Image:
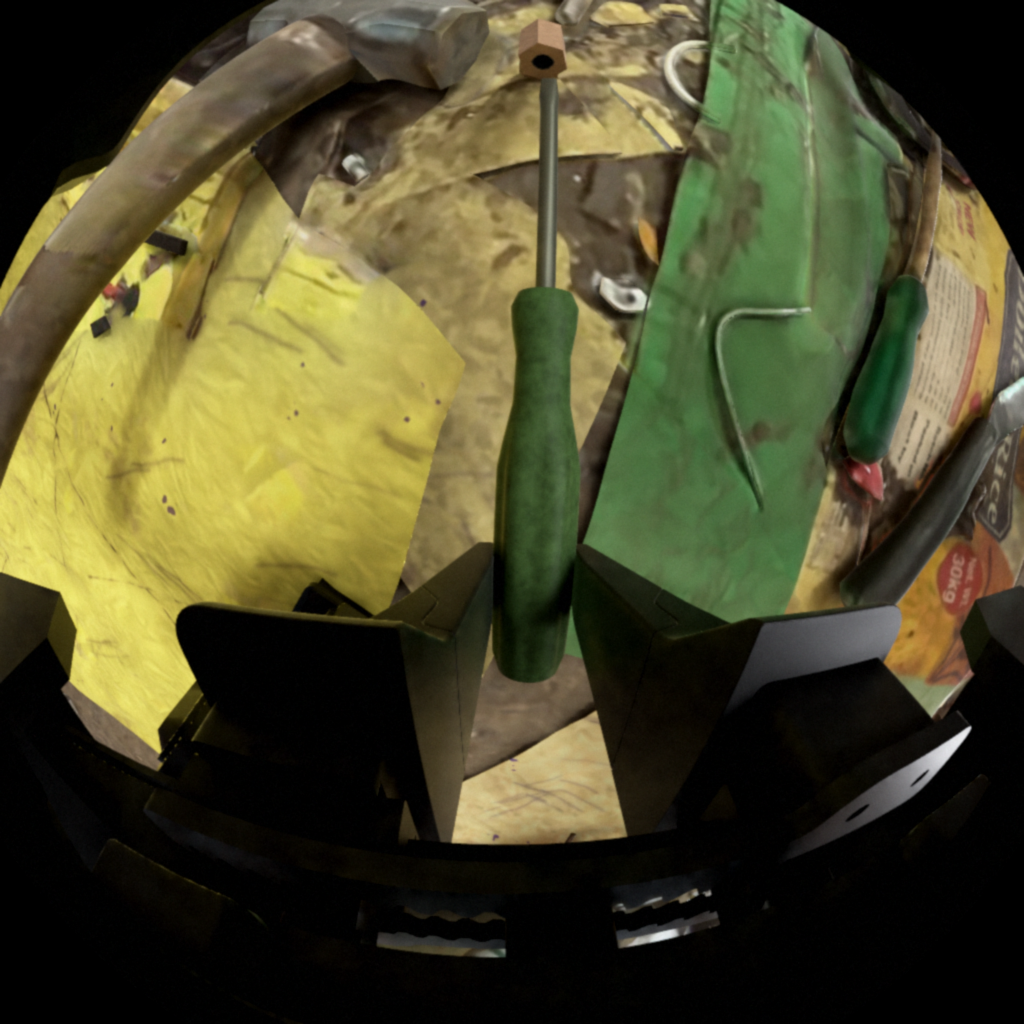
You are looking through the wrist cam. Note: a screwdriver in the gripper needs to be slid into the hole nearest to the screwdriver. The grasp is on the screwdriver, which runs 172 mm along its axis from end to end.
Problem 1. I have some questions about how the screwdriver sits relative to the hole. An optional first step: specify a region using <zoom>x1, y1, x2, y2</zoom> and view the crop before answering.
<zoom>480, 0, 640, 160</zoom>
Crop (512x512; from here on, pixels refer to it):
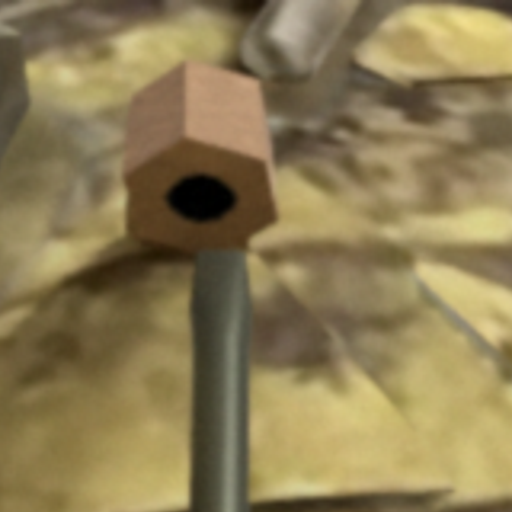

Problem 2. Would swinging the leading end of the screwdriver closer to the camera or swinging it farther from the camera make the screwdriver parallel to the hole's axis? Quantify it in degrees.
18 deg farther

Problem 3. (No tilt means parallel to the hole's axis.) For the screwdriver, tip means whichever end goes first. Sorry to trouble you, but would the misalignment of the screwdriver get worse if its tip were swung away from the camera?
No

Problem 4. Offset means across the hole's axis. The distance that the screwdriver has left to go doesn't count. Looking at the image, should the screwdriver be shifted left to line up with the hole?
Yes

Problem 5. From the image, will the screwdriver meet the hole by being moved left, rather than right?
Yes

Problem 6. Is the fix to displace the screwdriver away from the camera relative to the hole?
Yes

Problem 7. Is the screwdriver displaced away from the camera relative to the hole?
No

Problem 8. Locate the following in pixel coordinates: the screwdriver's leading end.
[221, 252]

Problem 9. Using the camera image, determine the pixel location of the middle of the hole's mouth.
[201, 198]

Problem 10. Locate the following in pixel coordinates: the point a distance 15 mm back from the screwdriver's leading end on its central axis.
[220, 360]

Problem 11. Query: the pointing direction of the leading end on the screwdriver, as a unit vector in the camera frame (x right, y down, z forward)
[0.04, -0.97, -0.24]

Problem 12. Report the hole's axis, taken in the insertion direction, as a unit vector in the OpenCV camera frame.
[0.04, -1.00, 0.08]

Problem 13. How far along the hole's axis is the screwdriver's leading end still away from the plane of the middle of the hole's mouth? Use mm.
22.5 mm

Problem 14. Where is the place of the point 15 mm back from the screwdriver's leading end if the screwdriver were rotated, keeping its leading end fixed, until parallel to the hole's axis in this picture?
[222, 322]

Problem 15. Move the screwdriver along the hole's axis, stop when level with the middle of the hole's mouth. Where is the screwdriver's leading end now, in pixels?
[218, 171]
